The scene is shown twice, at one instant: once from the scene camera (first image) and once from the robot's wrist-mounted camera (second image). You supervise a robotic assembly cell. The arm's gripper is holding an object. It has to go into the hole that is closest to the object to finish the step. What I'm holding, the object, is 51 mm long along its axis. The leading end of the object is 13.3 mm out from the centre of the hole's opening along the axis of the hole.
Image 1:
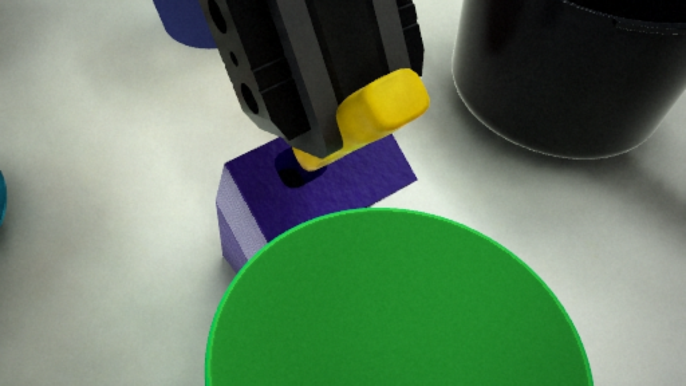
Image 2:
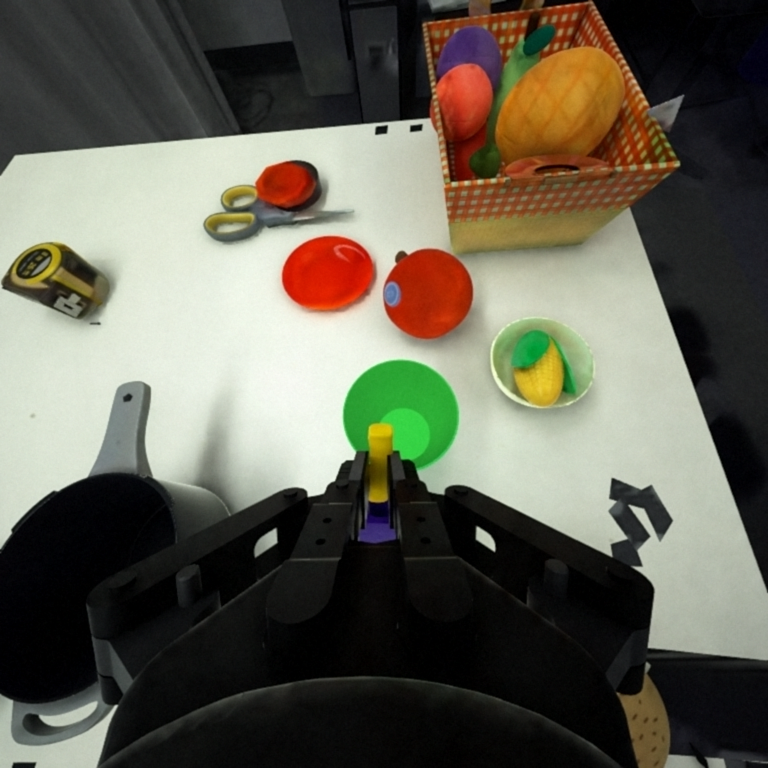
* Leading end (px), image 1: [315, 149]
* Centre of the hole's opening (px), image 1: [300, 164]
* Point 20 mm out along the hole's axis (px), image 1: [316, 144]
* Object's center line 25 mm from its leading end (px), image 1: [348, 127]
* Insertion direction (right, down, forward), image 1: [-0.25, 0.19, 0.95]
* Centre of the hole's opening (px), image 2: [379, 508]
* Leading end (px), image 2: [377, 496]
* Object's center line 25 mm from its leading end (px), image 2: [379, 466]
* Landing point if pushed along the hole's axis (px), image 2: [376, 508]
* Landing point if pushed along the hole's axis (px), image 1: [305, 161]

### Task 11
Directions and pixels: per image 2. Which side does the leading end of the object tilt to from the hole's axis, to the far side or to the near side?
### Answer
Near side

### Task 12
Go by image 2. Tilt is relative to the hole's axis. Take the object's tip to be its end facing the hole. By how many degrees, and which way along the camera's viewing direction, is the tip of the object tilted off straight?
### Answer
6° toward the camera

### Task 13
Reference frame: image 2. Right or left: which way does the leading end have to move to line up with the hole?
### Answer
Right

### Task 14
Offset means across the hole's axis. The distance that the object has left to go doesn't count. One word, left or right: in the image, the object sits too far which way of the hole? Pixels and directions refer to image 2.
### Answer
left

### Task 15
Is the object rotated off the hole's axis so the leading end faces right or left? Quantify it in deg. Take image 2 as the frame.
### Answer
2° right

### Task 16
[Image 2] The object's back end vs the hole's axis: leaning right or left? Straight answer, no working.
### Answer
Left

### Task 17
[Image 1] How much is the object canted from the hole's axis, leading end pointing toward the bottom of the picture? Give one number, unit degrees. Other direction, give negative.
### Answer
-5

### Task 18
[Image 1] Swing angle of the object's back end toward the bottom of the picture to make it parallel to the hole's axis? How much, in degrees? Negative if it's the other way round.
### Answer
-5
